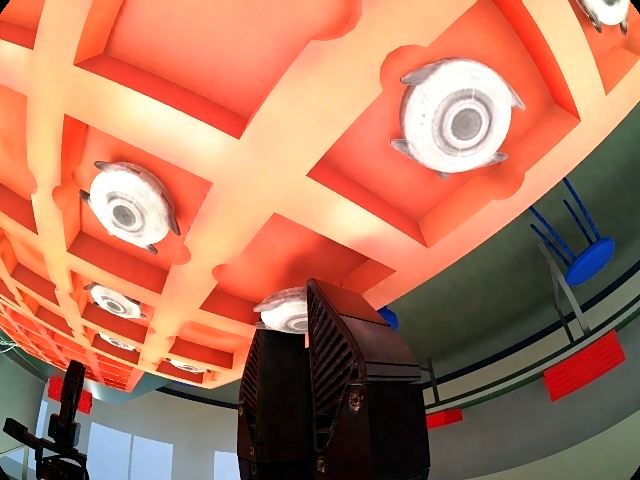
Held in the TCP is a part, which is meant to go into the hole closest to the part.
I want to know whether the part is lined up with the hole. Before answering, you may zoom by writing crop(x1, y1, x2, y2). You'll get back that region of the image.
crop(130, 80, 470, 420)
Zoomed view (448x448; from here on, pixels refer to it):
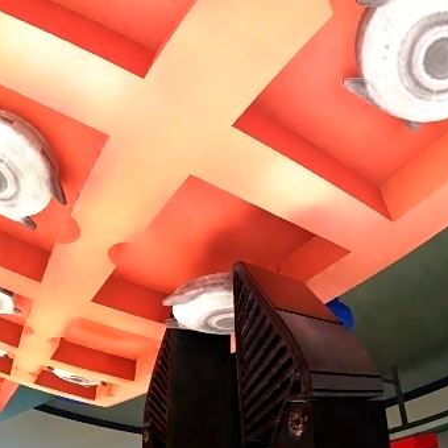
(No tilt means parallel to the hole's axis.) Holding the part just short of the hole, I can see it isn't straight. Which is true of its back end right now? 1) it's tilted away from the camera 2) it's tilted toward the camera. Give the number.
1
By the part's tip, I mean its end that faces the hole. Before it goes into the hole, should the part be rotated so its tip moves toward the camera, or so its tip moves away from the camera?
It should be rotated so its tip moves away from the camera.
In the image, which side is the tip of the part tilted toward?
Left
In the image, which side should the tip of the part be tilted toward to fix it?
Right
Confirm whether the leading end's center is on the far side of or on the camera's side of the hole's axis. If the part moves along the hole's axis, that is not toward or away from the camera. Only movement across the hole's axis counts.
Far side
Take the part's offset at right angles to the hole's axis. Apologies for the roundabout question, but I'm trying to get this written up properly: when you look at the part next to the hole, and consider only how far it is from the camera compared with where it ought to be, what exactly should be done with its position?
Move it closer to the camera
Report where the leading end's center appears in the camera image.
(231, 295)
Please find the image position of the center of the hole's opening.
(204, 281)
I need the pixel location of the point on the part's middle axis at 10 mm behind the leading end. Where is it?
(233, 321)
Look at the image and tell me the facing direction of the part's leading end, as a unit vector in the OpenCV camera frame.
[-0.07, -0.79, 0.60]
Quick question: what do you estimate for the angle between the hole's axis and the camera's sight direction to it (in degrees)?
58 degrees
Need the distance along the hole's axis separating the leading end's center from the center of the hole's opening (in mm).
3.9 mm
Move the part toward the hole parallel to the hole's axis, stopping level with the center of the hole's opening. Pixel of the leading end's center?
(231, 286)
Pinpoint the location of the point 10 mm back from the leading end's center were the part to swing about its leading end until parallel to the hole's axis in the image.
(232, 320)
